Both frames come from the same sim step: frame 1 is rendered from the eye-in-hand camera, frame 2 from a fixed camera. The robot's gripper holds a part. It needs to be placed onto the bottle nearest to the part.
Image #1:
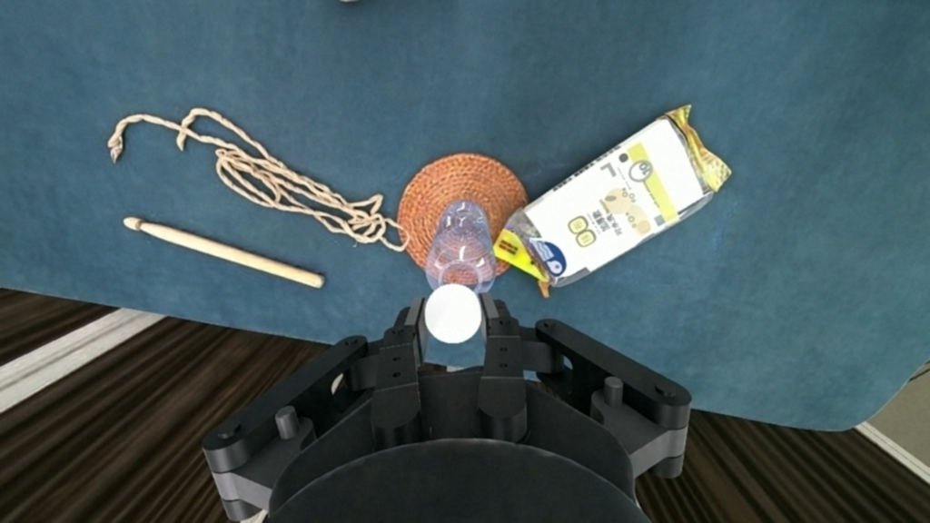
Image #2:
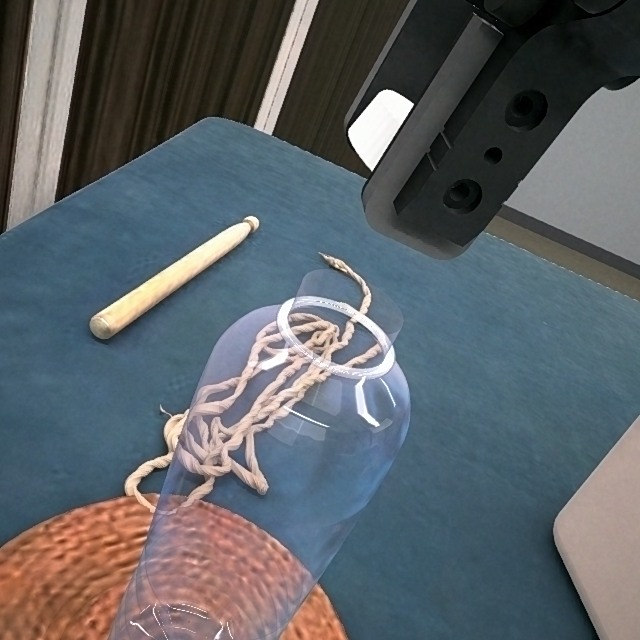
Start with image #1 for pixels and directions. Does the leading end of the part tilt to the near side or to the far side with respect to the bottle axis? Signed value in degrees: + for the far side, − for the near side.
16
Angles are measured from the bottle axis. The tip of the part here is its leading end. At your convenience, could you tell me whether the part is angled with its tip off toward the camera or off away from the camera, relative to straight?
Away
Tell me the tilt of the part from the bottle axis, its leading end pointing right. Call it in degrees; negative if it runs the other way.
-1
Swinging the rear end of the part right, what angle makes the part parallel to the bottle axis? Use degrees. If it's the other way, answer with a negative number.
-1
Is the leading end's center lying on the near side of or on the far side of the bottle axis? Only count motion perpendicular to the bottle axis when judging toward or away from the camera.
far side
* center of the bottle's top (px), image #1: [460, 280]
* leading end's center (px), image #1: [453, 310]
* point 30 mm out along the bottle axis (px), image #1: [458, 301]
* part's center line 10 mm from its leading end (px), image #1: [453, 315]
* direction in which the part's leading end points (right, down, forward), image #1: [-0.03, -0.10, 0.99]
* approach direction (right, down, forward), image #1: [0.02, -0.37, 0.93]
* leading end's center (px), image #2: [405, 179]
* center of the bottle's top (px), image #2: [337, 333]
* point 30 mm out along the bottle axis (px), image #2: [390, 224]
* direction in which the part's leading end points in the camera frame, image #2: [-0.61, 0.65, 0.46]
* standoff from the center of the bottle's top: 39.5 mm
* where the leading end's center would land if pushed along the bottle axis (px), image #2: [334, 326]
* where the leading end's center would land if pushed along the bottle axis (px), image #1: [456, 281]
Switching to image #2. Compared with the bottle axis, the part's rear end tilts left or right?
right
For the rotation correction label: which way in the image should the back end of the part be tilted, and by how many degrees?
Left, 16°
